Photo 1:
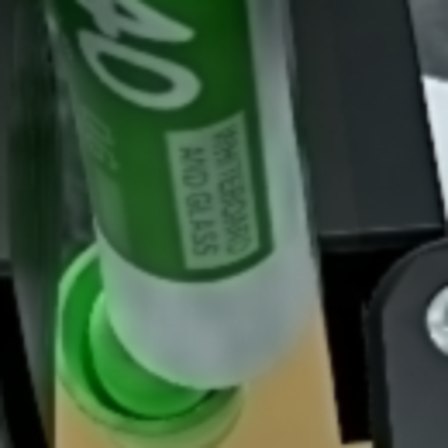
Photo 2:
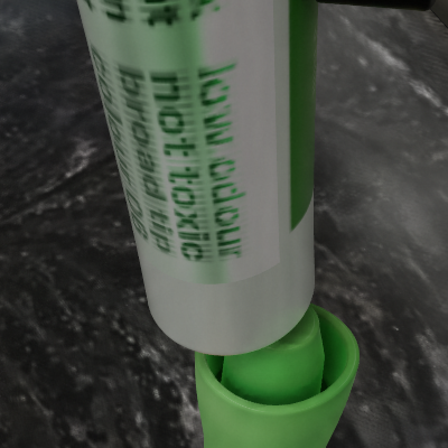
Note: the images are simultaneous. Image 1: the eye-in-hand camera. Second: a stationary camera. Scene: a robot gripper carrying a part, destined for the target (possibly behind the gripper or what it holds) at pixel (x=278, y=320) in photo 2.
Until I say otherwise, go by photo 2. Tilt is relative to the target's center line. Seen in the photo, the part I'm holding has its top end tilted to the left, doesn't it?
Yes
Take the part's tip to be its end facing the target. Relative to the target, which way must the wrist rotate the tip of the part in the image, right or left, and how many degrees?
Left, 4 degrees
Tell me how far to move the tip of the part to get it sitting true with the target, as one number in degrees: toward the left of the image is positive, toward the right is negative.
4°
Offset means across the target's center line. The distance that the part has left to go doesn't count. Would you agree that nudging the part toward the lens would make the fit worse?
No
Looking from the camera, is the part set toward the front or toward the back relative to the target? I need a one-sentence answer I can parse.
It is set toward the back.
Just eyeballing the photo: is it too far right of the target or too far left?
It's too far left.
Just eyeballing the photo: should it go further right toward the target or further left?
It should go further right.
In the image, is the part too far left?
Yes
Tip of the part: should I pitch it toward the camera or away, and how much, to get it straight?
Toward, 12°
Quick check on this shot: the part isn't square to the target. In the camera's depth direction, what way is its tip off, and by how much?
Away from the camera, 12°
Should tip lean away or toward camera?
toward
